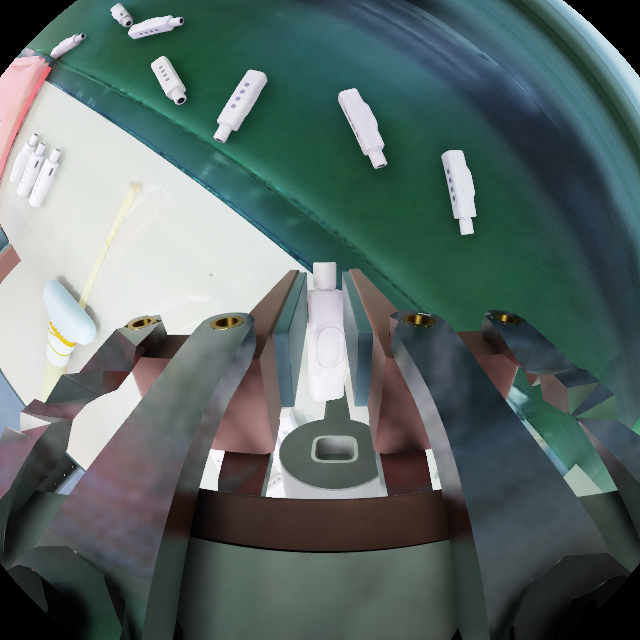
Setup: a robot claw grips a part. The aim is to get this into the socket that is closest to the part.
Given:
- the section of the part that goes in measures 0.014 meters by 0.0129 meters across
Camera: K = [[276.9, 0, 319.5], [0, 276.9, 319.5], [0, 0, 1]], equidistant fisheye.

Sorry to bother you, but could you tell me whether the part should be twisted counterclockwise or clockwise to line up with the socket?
Clockwise
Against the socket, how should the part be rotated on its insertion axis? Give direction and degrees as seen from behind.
Clockwise 17.3°
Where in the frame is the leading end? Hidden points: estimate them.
x=326, y=394
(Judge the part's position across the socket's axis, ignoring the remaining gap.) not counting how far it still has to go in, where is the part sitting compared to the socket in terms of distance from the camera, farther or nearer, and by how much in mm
farther, 13 mm
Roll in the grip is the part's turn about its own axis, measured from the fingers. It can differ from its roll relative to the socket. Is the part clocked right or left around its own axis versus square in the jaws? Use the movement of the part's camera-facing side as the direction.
right
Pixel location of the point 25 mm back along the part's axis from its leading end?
x=325, y=341
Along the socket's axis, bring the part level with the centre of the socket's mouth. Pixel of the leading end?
x=326, y=431
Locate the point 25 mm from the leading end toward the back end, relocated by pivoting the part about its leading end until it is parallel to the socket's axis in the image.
x=325, y=340
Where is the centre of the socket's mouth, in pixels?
x=334, y=448
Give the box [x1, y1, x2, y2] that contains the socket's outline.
[315, 437, 354, 460]
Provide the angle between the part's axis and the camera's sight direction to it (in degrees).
59.9
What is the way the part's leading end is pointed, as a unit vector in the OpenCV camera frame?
[0.02, 0.97, 0.25]
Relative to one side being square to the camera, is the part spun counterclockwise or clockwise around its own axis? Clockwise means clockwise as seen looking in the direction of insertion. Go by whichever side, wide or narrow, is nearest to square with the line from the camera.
counterclockwise
